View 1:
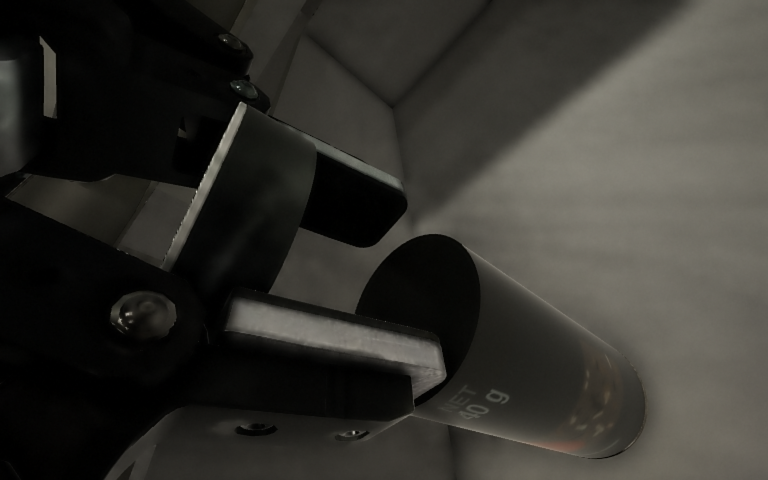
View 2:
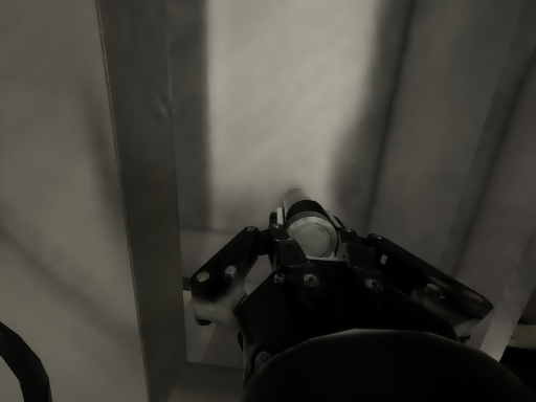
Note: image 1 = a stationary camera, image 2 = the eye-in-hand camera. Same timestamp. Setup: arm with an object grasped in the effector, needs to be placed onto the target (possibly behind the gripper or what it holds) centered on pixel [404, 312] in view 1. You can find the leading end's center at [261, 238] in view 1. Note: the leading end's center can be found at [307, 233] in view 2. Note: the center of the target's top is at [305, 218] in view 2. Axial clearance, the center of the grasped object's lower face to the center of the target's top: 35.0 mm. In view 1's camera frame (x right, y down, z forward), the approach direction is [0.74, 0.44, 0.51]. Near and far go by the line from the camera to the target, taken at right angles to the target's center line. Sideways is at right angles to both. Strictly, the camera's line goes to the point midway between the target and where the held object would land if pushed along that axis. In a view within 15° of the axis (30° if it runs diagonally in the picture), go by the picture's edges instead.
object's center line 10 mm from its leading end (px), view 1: [205, 216]
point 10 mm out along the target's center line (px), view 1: [371, 297]
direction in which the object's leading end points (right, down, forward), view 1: [0.79, 0.38, 0.48]
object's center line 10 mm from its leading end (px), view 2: [309, 240]
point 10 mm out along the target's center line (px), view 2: [307, 221]
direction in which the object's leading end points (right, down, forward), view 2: [0.06, -0.28, 0.96]
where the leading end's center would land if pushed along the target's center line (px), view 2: [301, 220]
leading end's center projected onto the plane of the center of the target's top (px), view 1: [396, 303]

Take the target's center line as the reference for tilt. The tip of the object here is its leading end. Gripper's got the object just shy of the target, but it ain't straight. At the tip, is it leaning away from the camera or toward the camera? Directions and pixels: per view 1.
Toward

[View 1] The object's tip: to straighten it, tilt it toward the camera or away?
Away, by 2.4°.

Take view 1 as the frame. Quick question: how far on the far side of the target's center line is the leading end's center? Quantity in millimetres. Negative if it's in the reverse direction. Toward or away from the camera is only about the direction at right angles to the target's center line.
4.2

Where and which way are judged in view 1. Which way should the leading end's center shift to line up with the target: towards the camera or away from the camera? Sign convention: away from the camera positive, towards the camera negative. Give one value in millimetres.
-4.2

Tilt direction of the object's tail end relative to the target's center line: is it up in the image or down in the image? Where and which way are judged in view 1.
down
